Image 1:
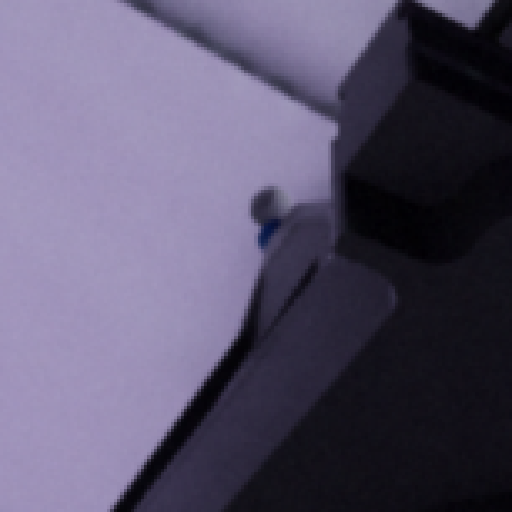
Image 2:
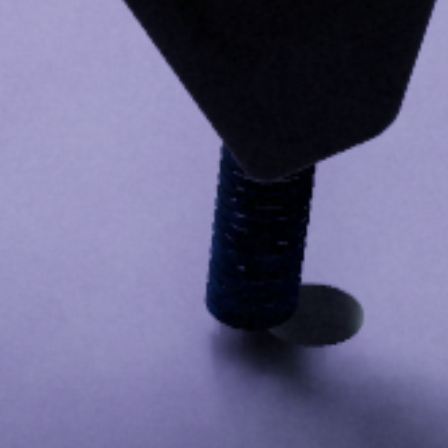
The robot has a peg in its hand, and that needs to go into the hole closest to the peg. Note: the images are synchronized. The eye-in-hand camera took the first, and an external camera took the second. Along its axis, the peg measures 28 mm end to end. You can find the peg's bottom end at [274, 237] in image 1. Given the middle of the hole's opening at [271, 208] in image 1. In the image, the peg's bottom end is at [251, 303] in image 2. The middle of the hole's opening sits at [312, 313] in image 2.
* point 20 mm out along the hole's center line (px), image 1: [298, 233]
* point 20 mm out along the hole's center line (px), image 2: [320, 117]
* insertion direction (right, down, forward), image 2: [-0.02, 0.86, 0.51]
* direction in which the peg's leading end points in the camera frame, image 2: [-0.10, 0.84, 0.53]
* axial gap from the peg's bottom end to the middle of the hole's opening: 2.5 mm
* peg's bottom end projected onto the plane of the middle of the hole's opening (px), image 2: [250, 327]
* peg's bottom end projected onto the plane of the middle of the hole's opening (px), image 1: [271, 234]
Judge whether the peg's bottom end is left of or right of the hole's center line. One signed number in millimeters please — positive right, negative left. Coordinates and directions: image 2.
-5.4
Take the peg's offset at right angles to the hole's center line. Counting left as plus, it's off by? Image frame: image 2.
5.4 mm
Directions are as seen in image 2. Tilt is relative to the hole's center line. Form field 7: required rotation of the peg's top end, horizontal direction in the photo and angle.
Left, 4.7°
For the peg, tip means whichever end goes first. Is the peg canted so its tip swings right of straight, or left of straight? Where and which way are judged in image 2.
Left
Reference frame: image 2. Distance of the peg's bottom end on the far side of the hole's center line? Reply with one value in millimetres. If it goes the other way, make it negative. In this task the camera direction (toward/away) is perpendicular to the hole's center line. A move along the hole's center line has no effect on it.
-2.2
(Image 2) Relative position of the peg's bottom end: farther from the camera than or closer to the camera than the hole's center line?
closer
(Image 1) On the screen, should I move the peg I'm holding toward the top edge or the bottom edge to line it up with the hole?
top
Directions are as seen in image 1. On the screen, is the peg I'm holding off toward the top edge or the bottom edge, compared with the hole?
bottom
